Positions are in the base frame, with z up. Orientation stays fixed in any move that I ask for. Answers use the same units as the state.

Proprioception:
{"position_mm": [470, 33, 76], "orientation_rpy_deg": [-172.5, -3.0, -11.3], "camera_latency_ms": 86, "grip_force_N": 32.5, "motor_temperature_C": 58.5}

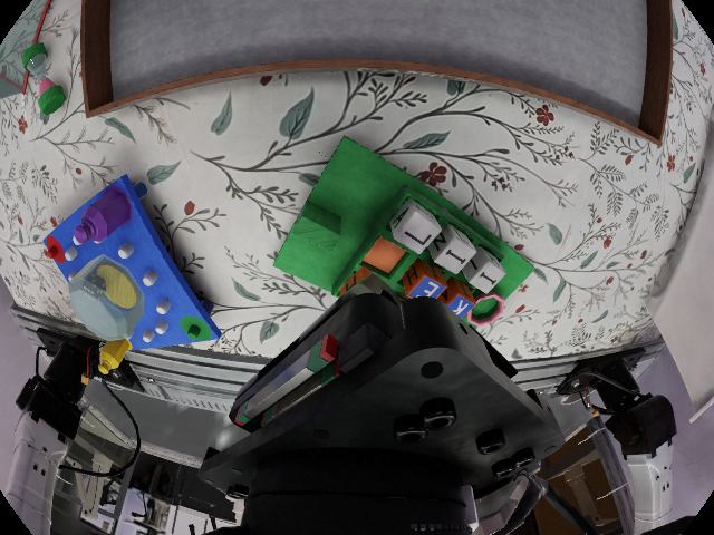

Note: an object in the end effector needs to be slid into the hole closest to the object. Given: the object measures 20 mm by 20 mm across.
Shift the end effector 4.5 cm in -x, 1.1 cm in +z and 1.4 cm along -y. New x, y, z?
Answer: [425, 19, 87]
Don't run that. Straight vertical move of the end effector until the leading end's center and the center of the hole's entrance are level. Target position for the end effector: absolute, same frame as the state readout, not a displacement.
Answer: [470, 33, 50]
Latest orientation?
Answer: [-172.5, -3.0, -11.3]
